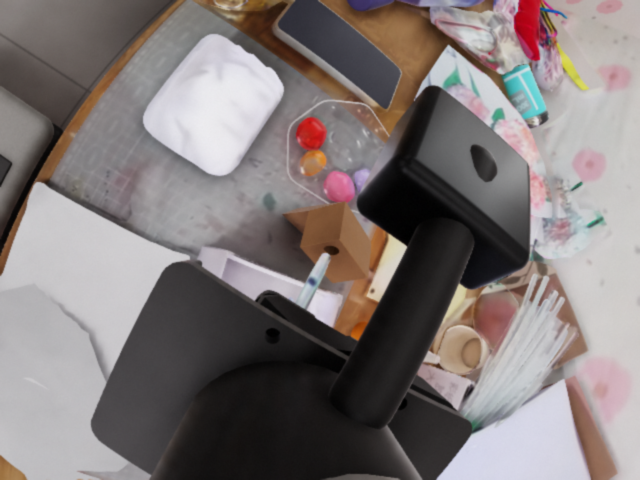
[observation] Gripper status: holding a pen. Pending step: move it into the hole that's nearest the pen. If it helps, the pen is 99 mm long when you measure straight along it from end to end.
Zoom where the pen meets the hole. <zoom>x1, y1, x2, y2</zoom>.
<zoom>290, 210, 390, 310</zoom>
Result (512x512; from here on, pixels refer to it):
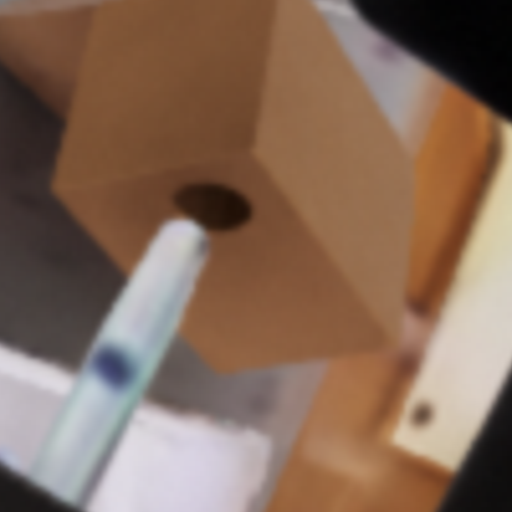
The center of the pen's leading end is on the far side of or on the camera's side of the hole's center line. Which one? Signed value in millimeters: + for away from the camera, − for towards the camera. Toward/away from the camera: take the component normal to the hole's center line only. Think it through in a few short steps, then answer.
Leading end at (189, 230), hole at (210, 207)
Gap along the axis ≈ 7.3 mm
Pushed straight in, it lands at (197, 186)
Its miss has a component of 18.7 px towards the camera
Scale that way ≈ 4.3 px/mm
Offset = 18.7 / 4.3 = 4.3 mm
Final answer: -4.3
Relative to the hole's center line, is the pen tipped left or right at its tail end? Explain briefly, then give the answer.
Leading end at (189, 230)
30 mm back along its center line: (99, 408)
If it were straight, that would be at (153, 429)
The difference has a component of 56.8 px left
At about 8.21 px/mm, that's 56.8 / 8.21 = 6.9 mm
Its tail end leans asin(6.9 / 30) = 13° that way, so its leading end points right
Final answer: left
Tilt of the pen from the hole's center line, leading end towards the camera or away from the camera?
away
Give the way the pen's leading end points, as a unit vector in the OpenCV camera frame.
[0.38, -0.69, 0.61]
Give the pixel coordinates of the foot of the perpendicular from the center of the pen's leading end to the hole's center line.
(203, 251)
